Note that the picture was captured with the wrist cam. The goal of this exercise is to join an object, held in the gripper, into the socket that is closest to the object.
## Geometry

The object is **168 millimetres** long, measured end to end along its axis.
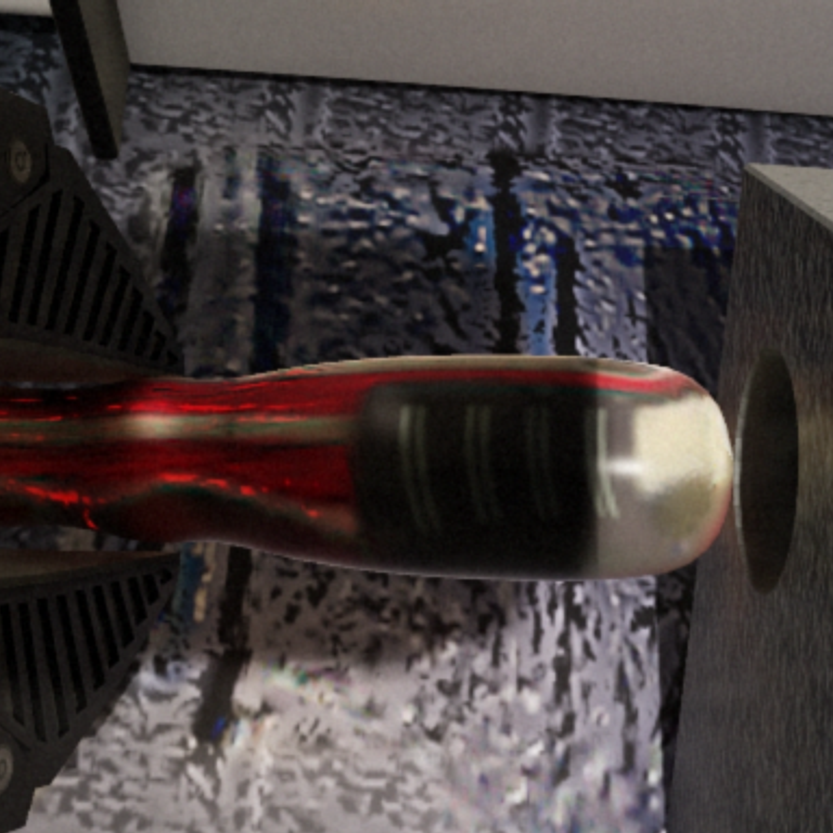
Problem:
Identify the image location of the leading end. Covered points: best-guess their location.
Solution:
(733, 472)
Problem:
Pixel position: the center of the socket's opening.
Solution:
(763, 469)
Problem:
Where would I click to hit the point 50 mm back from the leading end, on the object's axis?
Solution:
(383, 466)
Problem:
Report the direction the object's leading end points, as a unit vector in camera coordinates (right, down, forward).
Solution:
[1.00, 0.02, -0.04]
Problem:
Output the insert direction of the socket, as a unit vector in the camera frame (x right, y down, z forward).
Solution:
[0.98, 0.03, 0.18]
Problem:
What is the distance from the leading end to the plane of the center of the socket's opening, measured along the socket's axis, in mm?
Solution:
0.8 mm
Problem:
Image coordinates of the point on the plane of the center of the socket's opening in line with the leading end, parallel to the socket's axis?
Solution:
(738, 472)
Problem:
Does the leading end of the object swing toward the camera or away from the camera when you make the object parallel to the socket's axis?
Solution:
Away
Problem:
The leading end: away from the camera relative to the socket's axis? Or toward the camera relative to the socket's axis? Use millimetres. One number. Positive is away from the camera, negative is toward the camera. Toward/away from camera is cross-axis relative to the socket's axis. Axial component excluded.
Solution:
13.2
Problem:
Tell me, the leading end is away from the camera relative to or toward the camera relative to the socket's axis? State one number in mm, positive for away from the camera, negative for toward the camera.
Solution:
13.2
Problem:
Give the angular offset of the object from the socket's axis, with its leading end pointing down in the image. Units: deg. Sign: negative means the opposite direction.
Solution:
-0.8
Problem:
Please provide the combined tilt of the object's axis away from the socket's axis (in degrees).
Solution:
12.8°
